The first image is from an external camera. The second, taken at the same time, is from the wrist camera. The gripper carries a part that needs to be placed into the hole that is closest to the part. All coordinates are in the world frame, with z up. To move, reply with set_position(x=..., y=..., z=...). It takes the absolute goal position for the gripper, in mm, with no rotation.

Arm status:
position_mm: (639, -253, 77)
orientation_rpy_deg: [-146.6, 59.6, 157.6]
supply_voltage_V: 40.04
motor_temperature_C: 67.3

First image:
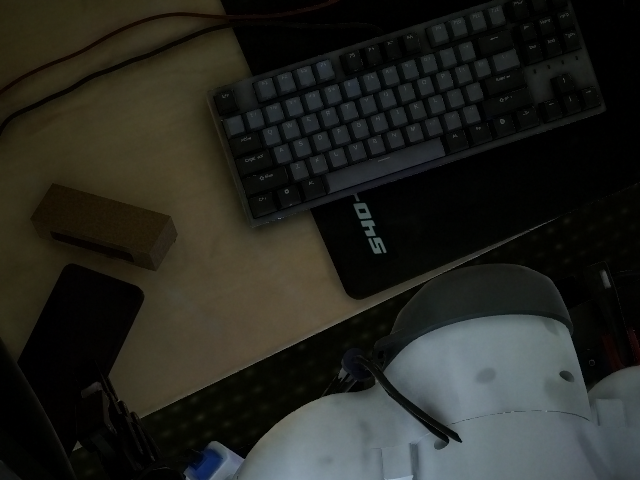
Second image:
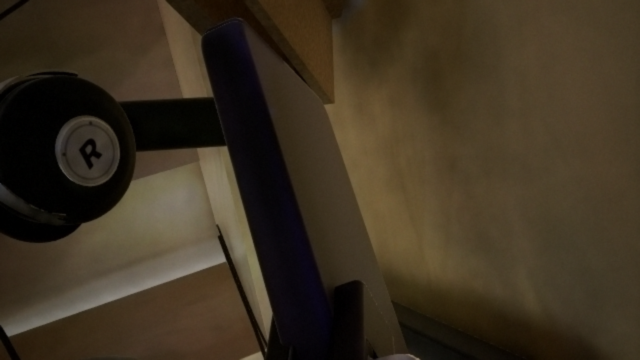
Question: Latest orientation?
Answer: [-146.6, 59.6, 157.6]
